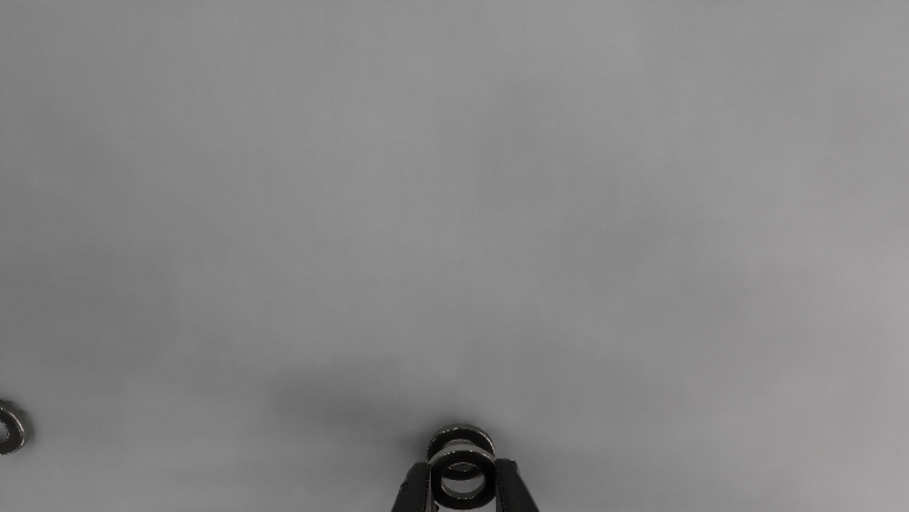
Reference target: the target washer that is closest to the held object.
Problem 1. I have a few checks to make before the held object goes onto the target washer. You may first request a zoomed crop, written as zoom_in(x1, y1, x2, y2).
zoom_in(390, 382, 520, 512)
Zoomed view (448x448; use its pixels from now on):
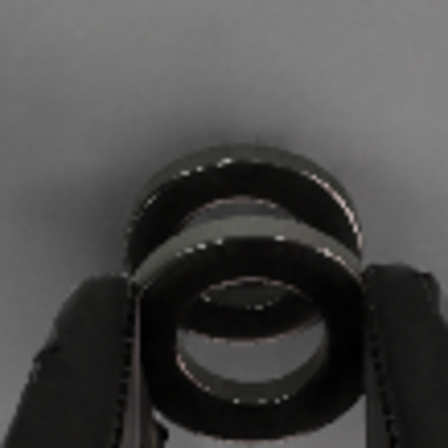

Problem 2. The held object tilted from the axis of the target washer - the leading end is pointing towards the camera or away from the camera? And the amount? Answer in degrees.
away, 3°

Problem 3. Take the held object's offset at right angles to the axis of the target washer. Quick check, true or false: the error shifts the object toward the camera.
True

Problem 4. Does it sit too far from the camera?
No.

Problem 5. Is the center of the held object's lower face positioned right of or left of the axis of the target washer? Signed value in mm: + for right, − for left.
0.6

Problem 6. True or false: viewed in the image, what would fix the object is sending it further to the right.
False

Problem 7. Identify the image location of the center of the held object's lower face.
(251, 322)

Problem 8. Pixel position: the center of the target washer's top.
(242, 257)

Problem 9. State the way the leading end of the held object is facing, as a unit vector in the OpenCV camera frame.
[0.00, -0.26, 0.97]

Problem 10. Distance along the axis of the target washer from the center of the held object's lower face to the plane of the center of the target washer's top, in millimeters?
7.8 mm

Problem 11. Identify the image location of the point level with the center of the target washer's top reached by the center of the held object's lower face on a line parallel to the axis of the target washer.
(250, 237)
